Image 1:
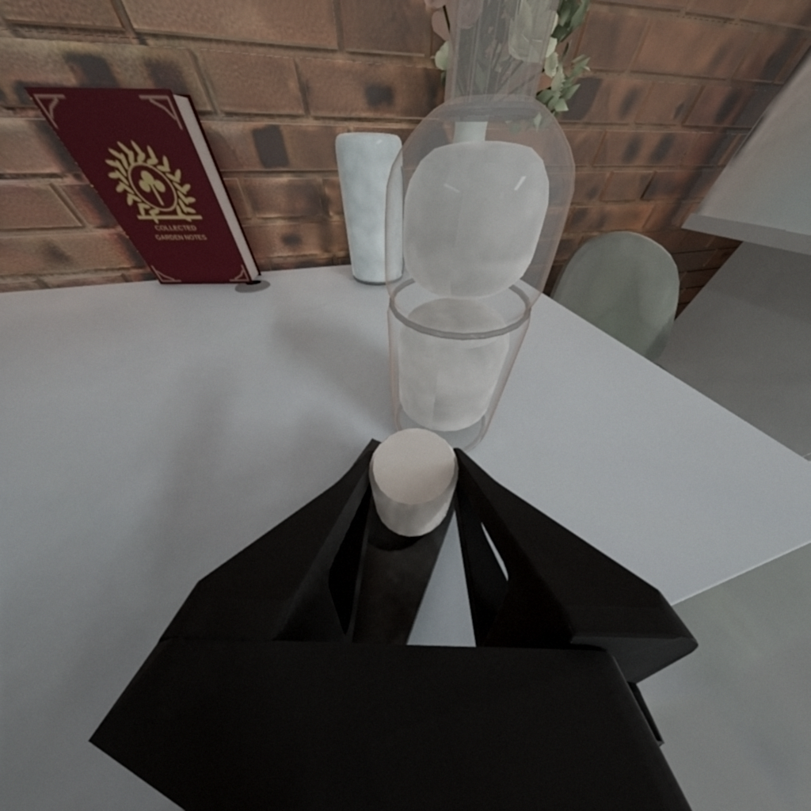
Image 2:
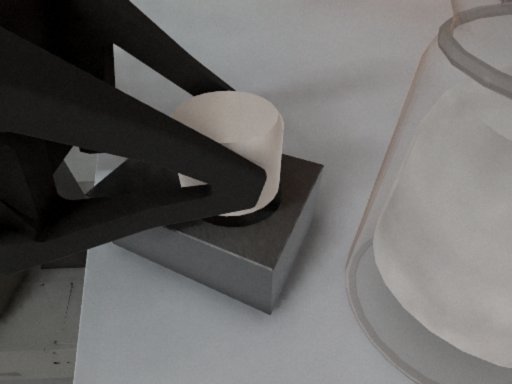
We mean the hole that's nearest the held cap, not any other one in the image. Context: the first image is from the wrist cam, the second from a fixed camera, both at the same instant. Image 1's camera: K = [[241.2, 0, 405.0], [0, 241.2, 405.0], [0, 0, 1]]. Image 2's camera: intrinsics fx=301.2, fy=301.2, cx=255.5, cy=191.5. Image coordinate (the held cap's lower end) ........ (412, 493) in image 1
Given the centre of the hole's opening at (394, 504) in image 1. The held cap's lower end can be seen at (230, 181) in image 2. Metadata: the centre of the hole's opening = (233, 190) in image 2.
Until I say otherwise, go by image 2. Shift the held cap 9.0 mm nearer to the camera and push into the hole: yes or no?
No. That move goes the wrong way. Shift the held cap 9.0 mm further from the camera. Then guide it straight in.
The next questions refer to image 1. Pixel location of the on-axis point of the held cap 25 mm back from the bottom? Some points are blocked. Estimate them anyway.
(413, 467)
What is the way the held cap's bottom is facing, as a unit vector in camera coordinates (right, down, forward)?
[0.01, 0.69, 0.73]
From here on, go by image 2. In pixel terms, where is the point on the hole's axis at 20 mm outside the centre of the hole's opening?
(230, 154)
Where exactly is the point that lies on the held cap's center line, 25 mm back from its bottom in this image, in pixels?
(224, 124)
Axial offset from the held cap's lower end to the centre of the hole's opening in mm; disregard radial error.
14.0 mm
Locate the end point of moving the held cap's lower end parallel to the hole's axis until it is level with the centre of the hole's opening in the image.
(232, 205)
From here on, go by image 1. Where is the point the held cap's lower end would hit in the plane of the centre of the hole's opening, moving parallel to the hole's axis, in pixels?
(411, 504)
